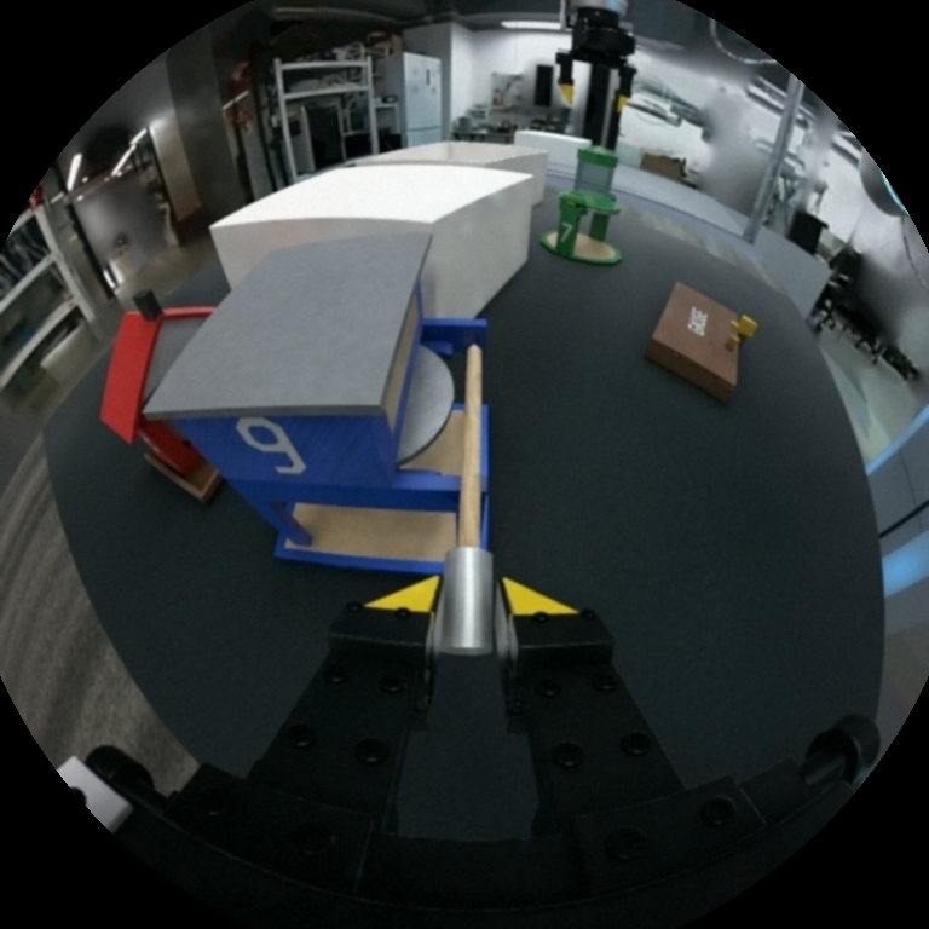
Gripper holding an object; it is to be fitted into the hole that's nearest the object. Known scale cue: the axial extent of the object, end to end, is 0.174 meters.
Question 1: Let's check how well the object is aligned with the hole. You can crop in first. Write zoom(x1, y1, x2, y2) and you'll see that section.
zoom(420, 290, 550, 420)
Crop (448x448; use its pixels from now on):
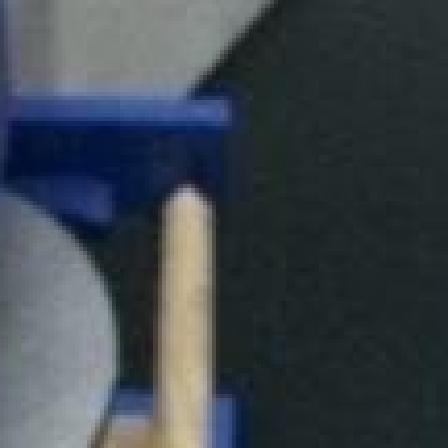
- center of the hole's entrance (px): [171, 168]
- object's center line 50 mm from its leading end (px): [183, 371]
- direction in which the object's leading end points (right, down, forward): [0.03, -0.78, 0.63]
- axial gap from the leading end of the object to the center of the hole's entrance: 13.9 mm
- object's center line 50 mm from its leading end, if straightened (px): [181, 398]
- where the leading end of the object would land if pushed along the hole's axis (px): [189, 151]
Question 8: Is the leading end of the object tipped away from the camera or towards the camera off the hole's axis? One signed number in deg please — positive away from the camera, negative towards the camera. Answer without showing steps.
7
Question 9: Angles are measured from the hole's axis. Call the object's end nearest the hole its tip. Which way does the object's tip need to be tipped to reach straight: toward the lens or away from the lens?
Toward the lens, by 7°.
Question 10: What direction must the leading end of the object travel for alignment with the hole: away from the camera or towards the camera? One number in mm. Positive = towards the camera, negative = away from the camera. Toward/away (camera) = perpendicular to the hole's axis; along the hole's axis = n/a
-4.4
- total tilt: 7°
